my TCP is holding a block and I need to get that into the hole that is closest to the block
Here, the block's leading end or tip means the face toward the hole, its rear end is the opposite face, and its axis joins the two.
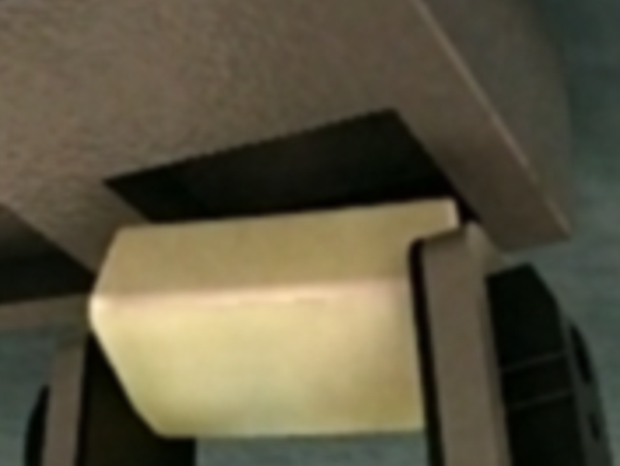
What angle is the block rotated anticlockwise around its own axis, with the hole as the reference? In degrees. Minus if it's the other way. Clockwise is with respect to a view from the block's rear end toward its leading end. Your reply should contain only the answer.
-15
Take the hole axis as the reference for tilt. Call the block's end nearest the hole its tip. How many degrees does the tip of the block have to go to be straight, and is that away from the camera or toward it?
18°, toward the camera
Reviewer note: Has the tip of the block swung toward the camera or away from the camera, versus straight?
The tip has swung 18° away from the camera.
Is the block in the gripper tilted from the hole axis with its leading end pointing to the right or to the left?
Right
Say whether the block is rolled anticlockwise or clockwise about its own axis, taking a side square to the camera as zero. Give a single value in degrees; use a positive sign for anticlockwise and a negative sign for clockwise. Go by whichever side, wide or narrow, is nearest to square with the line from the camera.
20
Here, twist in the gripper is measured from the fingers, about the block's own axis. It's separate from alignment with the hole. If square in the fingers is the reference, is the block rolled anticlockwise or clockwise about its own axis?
Clockwise
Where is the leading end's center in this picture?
[302, 280]
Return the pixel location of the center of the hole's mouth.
[290, 204]
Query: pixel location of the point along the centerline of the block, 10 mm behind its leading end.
[292, 338]
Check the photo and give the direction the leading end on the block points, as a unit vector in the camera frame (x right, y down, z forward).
[0.15, -0.50, 0.85]
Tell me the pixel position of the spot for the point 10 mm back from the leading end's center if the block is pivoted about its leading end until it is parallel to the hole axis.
[293, 352]
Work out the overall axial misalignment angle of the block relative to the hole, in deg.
18°
